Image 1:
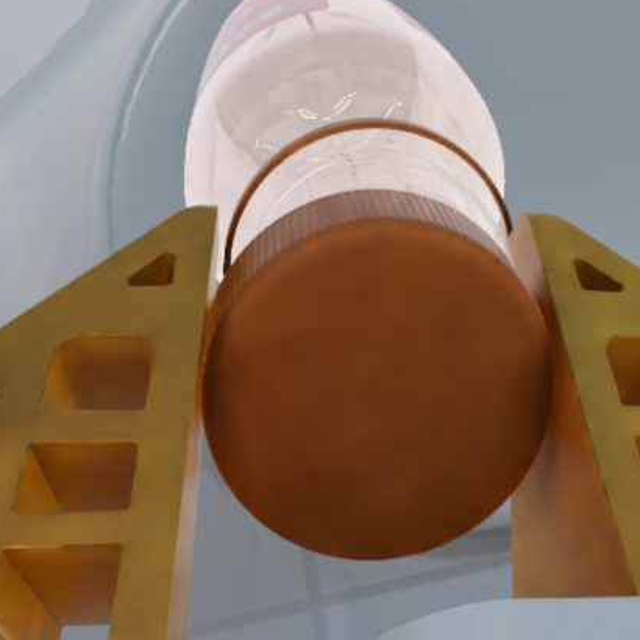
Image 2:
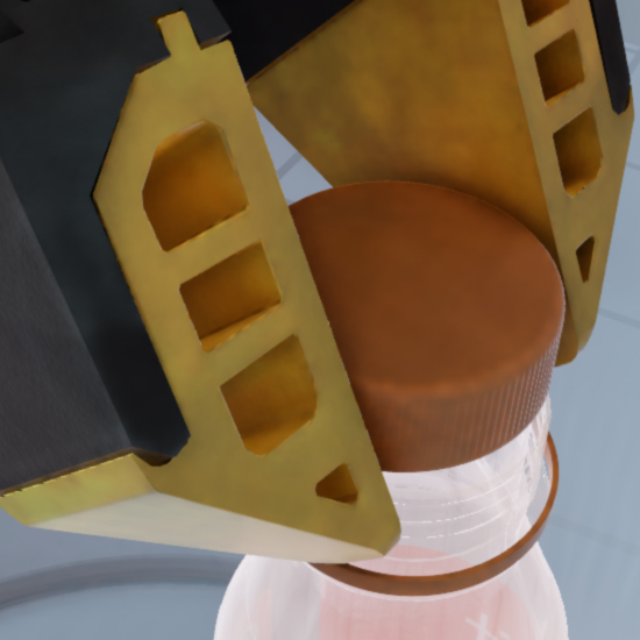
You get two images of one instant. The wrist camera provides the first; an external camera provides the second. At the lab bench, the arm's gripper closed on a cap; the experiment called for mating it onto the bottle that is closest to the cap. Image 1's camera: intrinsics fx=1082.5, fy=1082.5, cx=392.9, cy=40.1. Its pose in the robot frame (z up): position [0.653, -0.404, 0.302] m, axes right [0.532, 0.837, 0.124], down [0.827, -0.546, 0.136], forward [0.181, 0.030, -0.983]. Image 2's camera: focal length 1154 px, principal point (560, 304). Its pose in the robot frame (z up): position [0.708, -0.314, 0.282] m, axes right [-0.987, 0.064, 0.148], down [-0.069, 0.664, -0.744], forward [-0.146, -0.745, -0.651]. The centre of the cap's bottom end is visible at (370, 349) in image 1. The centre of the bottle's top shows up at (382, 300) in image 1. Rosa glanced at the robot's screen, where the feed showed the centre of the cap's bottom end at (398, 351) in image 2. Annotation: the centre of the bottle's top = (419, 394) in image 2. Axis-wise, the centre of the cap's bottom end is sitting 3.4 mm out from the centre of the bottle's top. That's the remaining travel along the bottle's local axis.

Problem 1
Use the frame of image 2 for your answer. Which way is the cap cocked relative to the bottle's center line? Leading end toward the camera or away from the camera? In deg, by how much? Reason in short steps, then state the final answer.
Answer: Leading end at (398, 351)
10 mm back along its center line: (404, 294)
If it were straight, that would be at (402, 293)
The difference has a component of 0.8 px toward the camera
At about 5.29 px/mm, that's 0.8 / 5.29 = 0.2 mm
Its rear end leans asin(0.2 / 10) = 1° that way, so its leading end points away from the camera
Answer: away, 1 deg
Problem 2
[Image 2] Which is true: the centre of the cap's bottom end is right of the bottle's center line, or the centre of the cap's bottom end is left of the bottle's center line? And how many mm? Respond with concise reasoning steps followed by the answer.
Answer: Leading end at (398, 351), bottle at (419, 394)
Gap along the axis ≈ 3.4 mm
Pushed straight on, it lands at (396, 369)
Its miss has a component of 24.8 px left
Scale that way ≈ 7.7 px/mm
Offset = 24.8 / 7.7 = 3.2 mm
Answer: left, 3.2 mm
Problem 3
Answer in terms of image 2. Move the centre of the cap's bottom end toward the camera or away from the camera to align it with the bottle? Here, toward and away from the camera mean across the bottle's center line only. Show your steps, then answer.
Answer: Image 2: leading end at (398, 351), bottle at (419, 394)
Image 1: leading end at (370, 349), bottle at (382, 300)
Let g be the gap along the axis, d the offset away from image 2's camera, and s the offset to the right in image 2
s ≈ -3.2 mm
In image 2 it looks 5.3 mm out along the axis: 0.69 g + 0.72 d + 0.01 s = 5.3
In image 1 it looks -3.2 mm across the axis (right is positive): -0.97 d - 0.25 s = -3.2
Solving: g = 3.4 mm, d = 4.1 mm
Answer: toward
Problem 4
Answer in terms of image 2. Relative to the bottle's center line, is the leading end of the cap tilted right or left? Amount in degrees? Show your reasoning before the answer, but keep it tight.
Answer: Leading end at (398, 351)
10 mm back along its center line: (404, 294)
If it were straight, that would be at (402, 293)
The difference has a component of 1.7 px right
At about 8.11 px/mm, that's 1.7 / 8.11 = 0.2 mm
Its rear end leans asin(0.2 / 10) = 1° that way, so its leading end points left
Answer: left, 1 deg
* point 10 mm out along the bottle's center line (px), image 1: (392, 332)
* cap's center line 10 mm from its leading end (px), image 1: (379, 383)
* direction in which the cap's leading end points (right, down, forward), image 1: [-0.13, -0.11, 0.99]
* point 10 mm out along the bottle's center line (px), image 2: (425, 338)
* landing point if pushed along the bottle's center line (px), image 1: (367, 338)
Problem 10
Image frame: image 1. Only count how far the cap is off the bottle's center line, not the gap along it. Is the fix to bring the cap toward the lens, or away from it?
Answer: Toward the lens, 4.3 mm.
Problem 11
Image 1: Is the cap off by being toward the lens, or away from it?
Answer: Away from the lens, 4.3 mm.
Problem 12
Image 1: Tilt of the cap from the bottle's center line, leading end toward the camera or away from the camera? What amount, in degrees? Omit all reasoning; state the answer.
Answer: away, 1 deg
